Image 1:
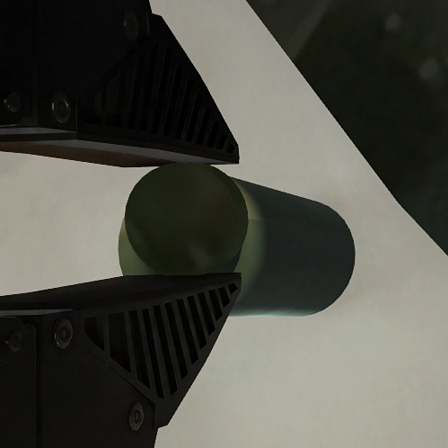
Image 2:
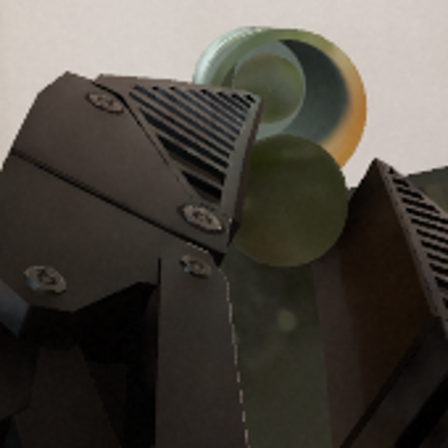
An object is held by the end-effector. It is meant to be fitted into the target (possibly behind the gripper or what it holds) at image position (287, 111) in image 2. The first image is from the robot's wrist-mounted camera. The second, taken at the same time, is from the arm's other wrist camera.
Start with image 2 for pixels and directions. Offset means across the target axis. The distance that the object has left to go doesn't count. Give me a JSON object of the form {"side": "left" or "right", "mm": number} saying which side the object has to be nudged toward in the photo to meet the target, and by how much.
{"side": "right", "mm": 4.2}

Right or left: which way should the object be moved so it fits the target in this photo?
right

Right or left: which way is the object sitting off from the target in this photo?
left

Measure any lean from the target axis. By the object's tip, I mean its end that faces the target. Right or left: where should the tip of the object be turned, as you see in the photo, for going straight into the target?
left

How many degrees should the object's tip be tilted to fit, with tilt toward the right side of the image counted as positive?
-15.6°

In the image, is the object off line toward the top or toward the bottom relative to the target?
Toward the bottom
